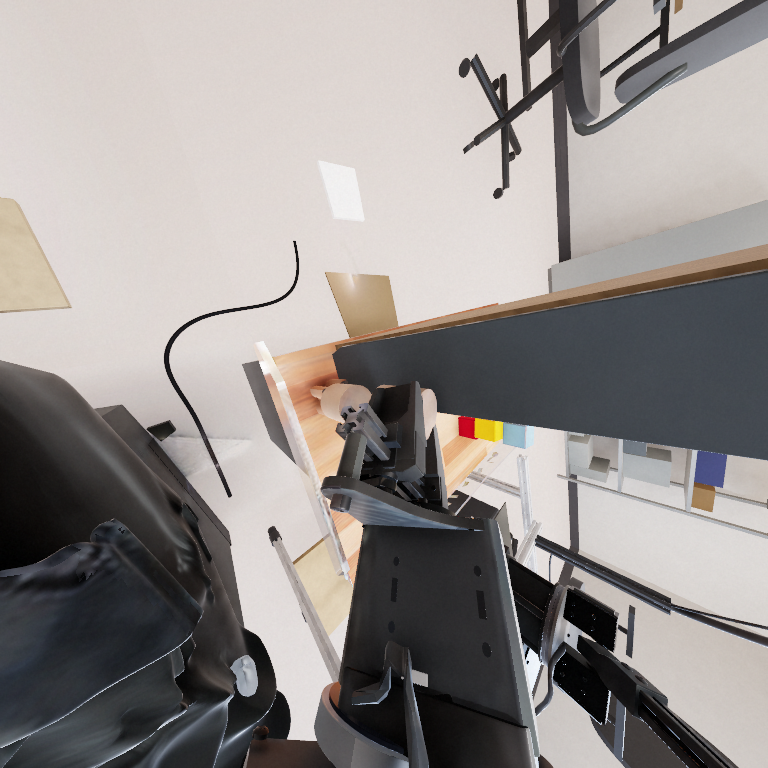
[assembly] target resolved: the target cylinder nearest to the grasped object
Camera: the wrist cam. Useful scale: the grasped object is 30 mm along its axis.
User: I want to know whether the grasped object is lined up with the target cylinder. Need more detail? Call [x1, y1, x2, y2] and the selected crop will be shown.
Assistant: [330, 320, 480, 470]
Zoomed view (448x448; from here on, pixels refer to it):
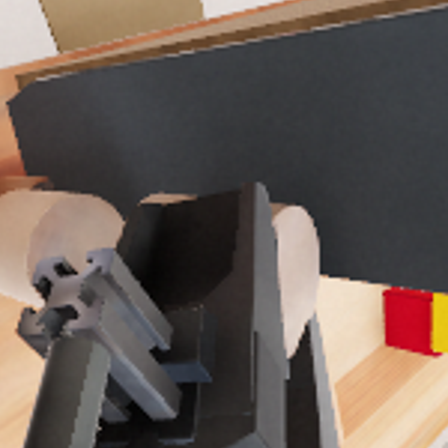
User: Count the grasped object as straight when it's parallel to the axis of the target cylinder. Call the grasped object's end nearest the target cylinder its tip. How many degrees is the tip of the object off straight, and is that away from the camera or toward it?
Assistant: 15°, toward the camera
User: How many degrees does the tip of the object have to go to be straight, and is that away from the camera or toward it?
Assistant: 15°, away from the camera
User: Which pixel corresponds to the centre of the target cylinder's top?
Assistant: (81, 255)
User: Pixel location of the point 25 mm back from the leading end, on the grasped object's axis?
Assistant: (264, 280)
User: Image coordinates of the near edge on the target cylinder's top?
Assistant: (27, 244)
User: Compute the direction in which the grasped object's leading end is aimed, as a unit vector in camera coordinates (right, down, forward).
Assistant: [-0.81, -0.07, 0.58]
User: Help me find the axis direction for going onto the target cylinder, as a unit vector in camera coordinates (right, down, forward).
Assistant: [-0.63, -0.04, 0.77]
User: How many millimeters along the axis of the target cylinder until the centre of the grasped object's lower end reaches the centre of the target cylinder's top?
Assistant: 27.5 mm
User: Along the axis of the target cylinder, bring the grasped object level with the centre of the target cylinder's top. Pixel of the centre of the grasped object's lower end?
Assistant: (83, 248)
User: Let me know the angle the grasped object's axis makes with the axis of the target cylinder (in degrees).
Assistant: 15°
